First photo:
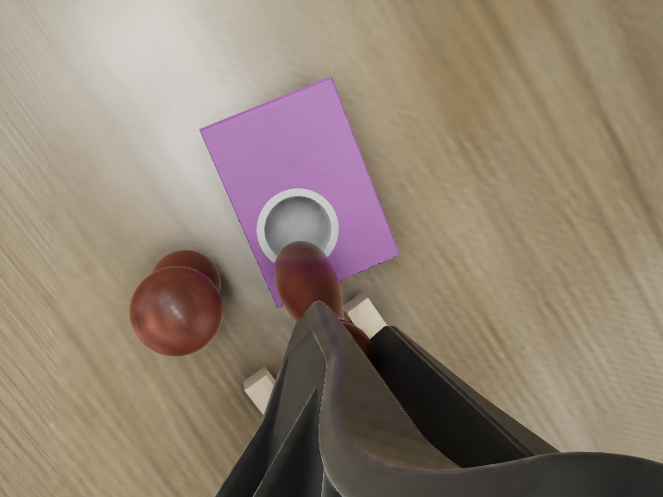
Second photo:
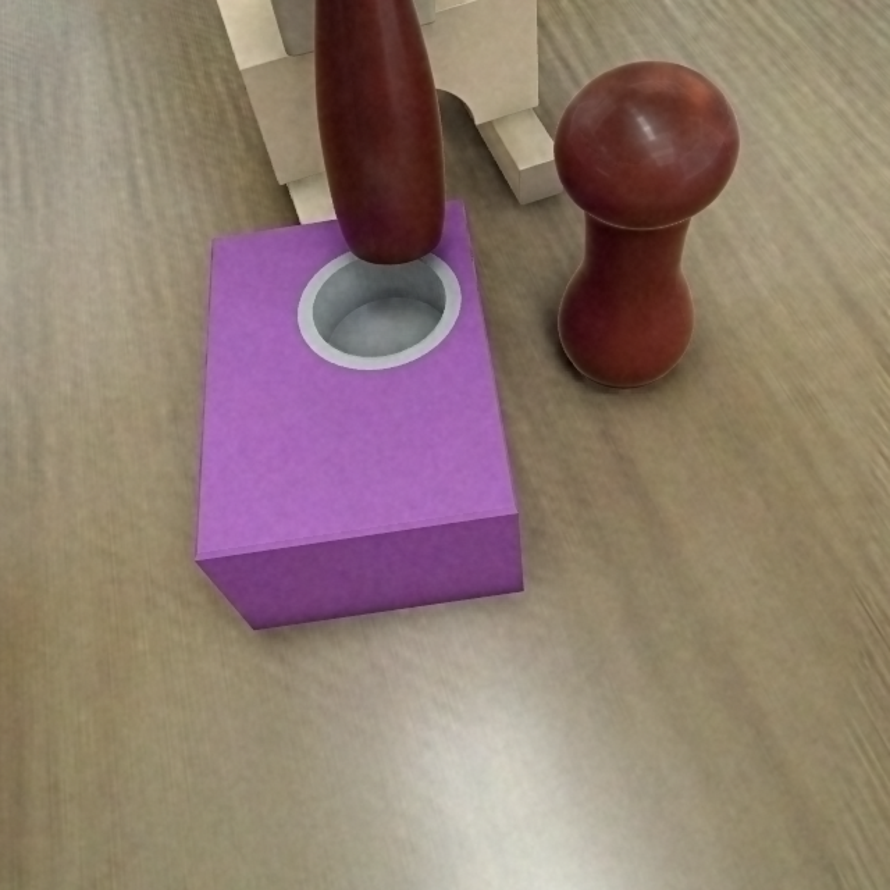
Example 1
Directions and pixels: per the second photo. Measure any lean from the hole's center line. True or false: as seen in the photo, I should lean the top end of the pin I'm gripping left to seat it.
True
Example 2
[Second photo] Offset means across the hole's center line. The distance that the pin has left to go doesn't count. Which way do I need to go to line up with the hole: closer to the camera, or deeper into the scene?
Closer to the camera.
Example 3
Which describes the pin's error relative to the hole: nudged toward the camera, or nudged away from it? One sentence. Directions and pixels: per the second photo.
It's nudged away from the camera.
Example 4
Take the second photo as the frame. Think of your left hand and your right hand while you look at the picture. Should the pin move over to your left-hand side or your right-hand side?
It should move over to the left-hand side.
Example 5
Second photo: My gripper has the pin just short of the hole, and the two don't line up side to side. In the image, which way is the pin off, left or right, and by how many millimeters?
Right, 5.1 mm
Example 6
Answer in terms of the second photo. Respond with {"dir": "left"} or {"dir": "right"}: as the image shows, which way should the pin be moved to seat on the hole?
{"dir": "left"}
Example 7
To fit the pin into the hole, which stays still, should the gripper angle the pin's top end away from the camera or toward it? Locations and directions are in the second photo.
Angle the top end 11 degrees toward the camera.
